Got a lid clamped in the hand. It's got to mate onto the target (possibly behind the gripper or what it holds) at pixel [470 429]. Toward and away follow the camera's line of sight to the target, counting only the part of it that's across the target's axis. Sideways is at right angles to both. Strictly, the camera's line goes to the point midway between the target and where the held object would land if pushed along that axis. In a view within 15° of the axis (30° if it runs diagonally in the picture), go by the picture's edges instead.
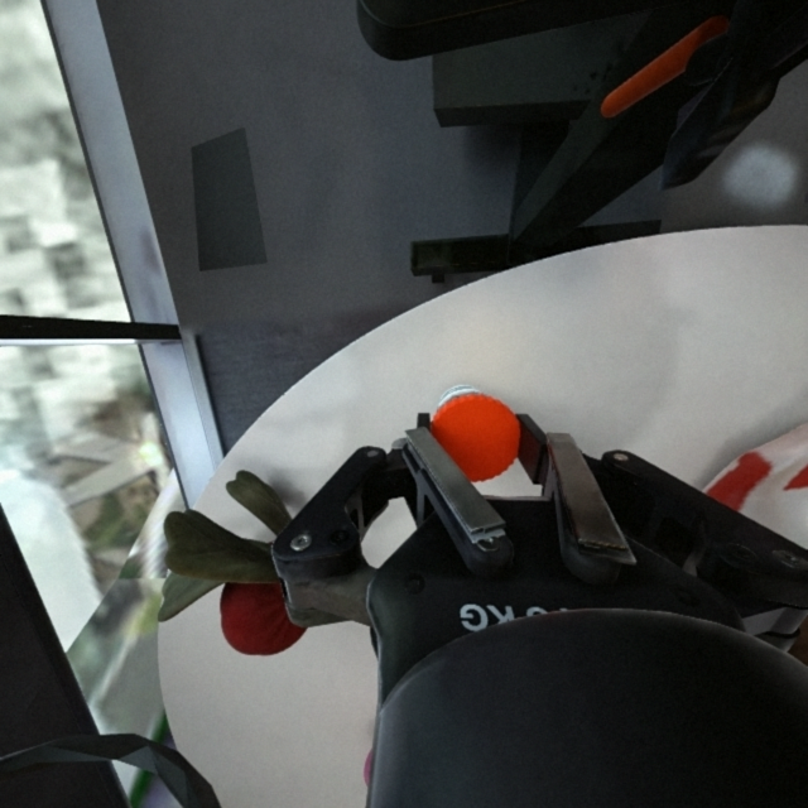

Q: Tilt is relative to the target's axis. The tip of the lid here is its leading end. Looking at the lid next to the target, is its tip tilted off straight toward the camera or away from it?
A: Its tip is tilted off toward the camera.
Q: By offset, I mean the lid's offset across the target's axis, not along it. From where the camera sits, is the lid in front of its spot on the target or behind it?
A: behind
